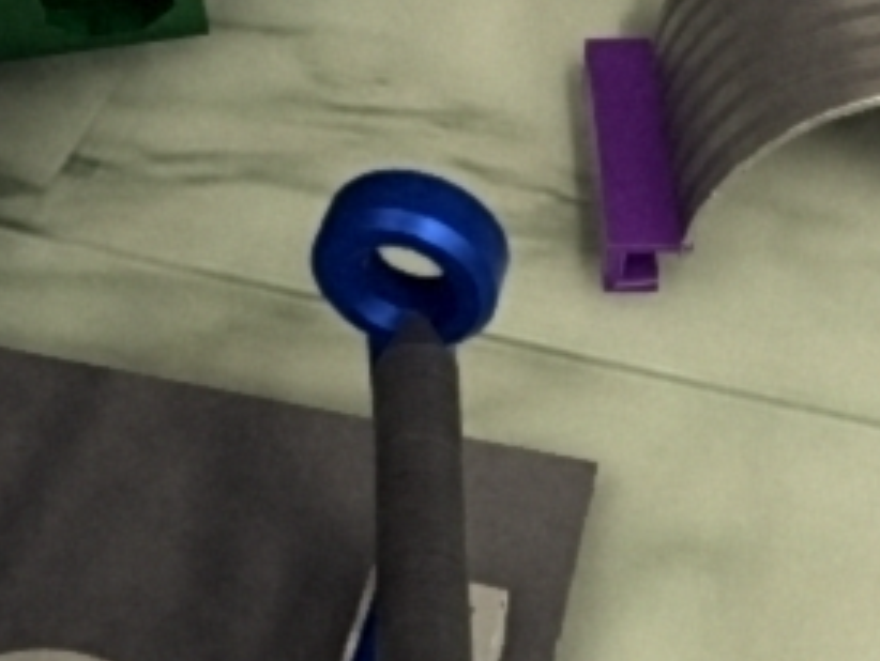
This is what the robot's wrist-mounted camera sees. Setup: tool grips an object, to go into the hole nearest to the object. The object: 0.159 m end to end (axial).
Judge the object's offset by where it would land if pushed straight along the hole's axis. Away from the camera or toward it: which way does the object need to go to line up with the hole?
toward
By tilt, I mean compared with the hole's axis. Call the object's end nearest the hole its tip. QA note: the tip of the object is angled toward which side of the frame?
Left
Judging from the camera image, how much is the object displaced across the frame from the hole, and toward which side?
3.7 mm toward the right
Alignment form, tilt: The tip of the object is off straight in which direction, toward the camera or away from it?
The tip is off straight by 6° away from the camera.
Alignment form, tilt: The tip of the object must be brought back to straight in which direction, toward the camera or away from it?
The tip must be brought back 6° toward the camera.
